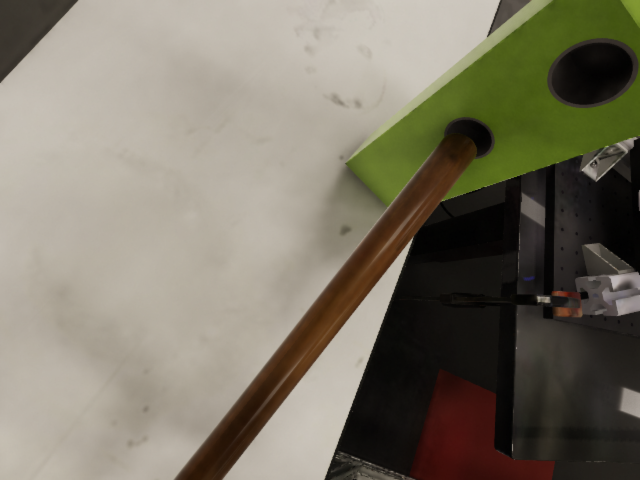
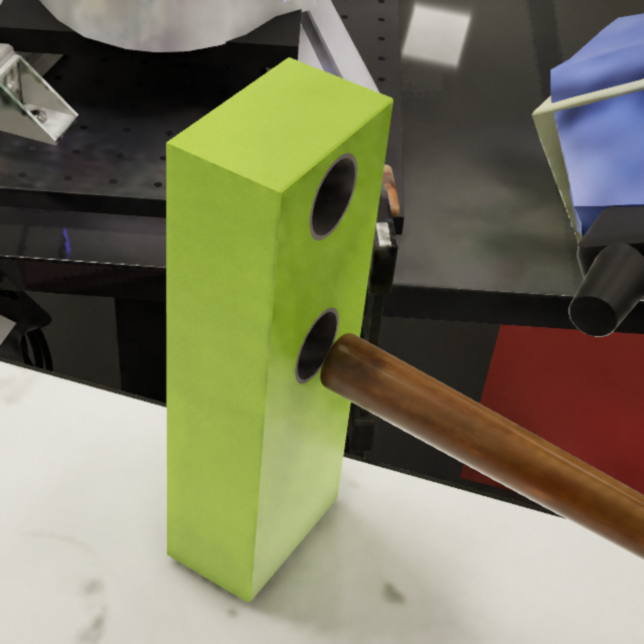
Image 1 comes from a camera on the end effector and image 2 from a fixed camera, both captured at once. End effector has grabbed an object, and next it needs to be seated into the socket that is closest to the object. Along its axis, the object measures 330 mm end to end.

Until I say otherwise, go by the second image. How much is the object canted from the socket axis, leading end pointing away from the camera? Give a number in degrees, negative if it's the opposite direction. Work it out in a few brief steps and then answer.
If it were straight, the object would be seen about 70° from end-on
It's seen about 73° from end-on
Its back end leans 73 - 70 = 3° farther from the camera, so its leading end points closer to the camera
Answer: -3
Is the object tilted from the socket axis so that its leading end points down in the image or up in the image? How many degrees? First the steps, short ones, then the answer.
Leading end at (331, 356)
50 mm back along its center line: (493, 446)
If it were straight, that would be at (496, 437)
The difference has a component of 10.0 px down in the image
At about 3.89 px/mm, that's 10.0 / 3.89 = 2.6 mm
Its back end leans asin(2.6 / 50) = 3° that way, so its leading end points up in the image
Answer: up, 3°
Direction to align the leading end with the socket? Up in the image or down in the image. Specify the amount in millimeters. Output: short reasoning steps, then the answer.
Leading end at (331, 356), socket at (317, 345)
Gap along the axis ≈ 5.1 mm
Pushed straight in, it lands at (315, 348)
Its miss has a component of 3.1 px down in the image
Scale that way ≈ 3.67 px/mm
Offset = 3.1 / 3.67 = 0.8 mm
Answer: up, 0.8 mm
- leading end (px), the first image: (461, 145)
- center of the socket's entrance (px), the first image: (468, 139)
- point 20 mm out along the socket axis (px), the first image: (446, 168)
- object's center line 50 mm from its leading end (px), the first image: (396, 226)
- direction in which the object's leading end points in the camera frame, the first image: [0.63, -0.73, 0.27]
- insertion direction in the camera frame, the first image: [0.60, -0.73, 0.33]
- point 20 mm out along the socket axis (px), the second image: (380, 376)
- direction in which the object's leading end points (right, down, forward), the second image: [-0.83, -0.46, 0.31]
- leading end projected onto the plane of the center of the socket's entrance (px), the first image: (466, 138)
